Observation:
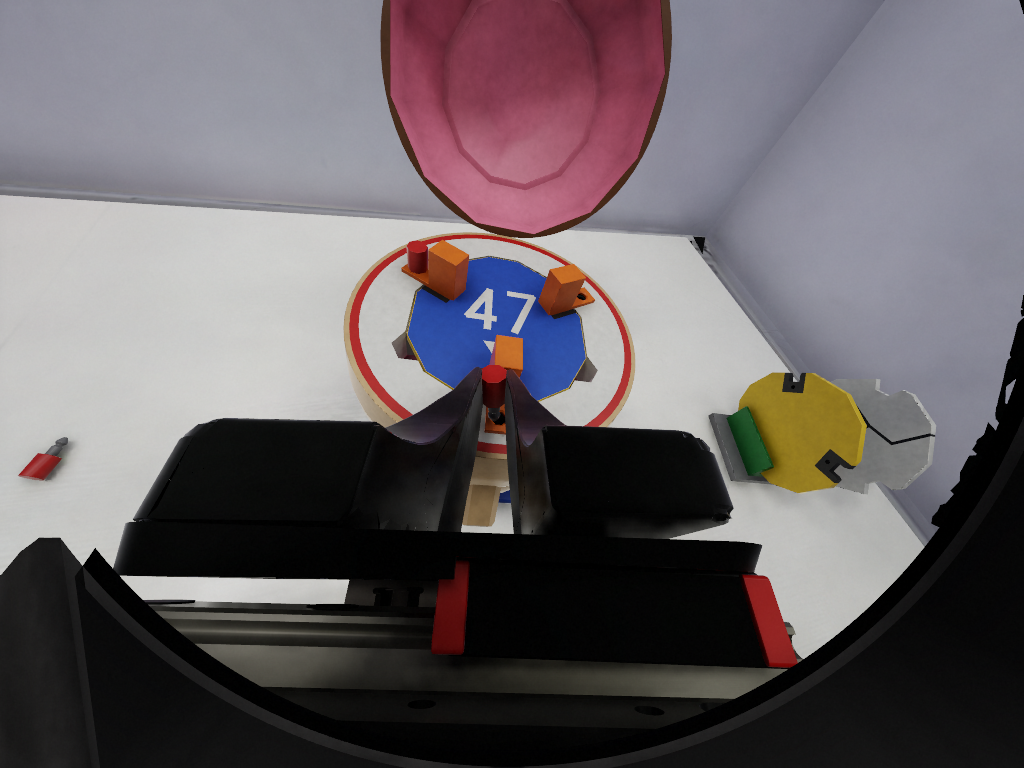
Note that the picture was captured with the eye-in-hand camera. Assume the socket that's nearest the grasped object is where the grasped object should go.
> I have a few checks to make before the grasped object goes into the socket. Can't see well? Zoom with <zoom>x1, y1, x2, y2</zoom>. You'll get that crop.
<zoom>450, 360, 550, 460</zoom>
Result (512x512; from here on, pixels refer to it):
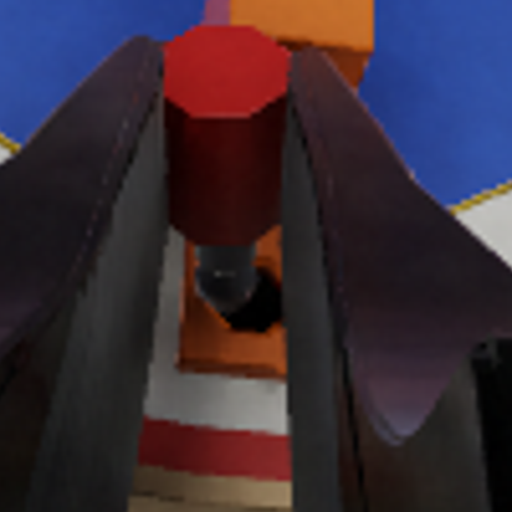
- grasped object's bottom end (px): (226, 306)
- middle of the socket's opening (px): (251, 294)
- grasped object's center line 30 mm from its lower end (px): (222, 80)
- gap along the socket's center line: 3 mm
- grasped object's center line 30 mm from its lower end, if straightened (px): (282, 150)
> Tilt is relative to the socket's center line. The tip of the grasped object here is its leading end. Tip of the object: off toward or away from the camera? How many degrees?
Toward, 11°
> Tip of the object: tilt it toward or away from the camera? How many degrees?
Away, 11°
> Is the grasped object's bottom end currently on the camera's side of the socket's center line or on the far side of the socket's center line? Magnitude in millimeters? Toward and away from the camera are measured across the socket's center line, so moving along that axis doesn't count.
camera's side, 4 mm
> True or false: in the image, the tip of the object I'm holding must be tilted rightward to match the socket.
False
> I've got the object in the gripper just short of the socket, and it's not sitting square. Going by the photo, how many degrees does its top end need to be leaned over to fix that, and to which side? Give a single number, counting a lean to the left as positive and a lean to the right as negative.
-14°
